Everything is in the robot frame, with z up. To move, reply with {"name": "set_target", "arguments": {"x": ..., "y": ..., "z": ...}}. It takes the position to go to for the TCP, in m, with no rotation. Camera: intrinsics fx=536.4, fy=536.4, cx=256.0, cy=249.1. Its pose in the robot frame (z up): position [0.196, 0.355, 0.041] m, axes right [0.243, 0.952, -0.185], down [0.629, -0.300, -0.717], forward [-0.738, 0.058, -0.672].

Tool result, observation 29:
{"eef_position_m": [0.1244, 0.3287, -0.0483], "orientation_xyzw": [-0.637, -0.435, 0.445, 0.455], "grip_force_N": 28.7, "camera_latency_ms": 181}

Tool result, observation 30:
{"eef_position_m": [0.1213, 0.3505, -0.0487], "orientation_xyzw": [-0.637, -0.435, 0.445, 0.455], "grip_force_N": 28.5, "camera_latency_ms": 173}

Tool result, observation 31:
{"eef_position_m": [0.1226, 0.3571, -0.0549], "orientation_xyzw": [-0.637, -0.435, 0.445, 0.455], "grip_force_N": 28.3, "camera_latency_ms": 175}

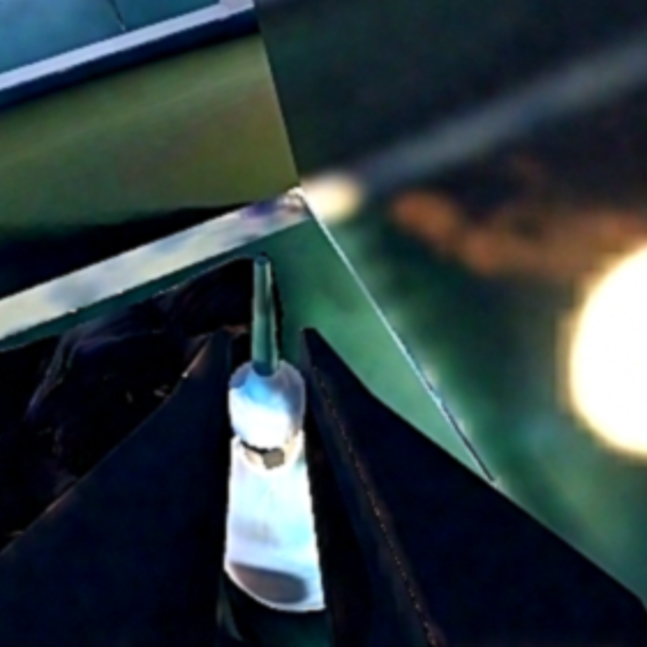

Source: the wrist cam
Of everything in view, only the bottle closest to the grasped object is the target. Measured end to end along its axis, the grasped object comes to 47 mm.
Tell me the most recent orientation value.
[-0.637, -0.435, 0.445, 0.455]

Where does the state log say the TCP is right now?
[0.1226, 0.3571, -0.0549]

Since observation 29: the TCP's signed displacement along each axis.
[-0.0018, 0.0284, -0.0066]
